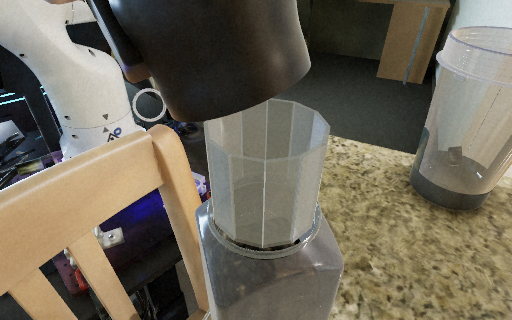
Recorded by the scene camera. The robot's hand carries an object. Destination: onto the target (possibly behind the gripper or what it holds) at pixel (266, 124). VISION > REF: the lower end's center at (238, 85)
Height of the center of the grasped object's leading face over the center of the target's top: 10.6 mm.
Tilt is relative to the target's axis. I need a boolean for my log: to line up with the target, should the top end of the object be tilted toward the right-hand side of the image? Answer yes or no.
yes

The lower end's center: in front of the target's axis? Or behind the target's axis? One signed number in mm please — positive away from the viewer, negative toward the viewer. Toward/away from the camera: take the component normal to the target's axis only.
6.4

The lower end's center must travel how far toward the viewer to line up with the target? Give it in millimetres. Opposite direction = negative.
6.4

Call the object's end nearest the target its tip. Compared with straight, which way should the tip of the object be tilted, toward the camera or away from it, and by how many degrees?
Away from the camera, 6°

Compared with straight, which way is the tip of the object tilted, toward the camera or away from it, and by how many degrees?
Toward the camera, 6°
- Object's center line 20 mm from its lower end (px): (214, 20)
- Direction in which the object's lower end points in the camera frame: [0.33, 0.81, 0.49]
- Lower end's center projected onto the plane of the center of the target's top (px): (239, 115)
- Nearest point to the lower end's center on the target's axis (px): (267, 94)
